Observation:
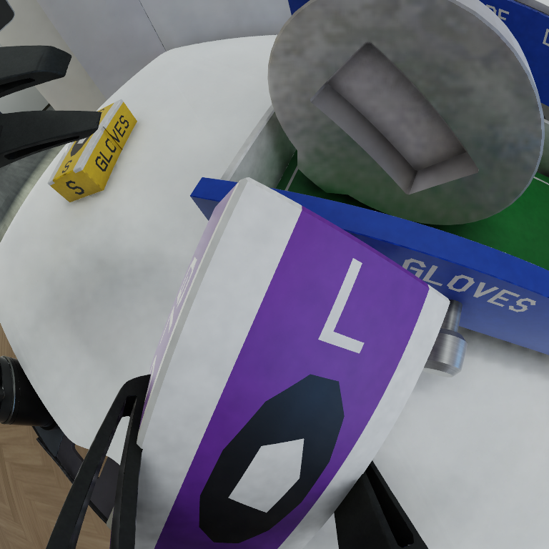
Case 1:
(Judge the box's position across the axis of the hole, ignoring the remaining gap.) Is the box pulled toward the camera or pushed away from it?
pulled

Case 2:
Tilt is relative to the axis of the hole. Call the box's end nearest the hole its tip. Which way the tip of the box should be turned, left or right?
It should be turned to the right.

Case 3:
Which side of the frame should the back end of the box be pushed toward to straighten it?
Left

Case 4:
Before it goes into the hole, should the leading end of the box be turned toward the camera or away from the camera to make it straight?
away
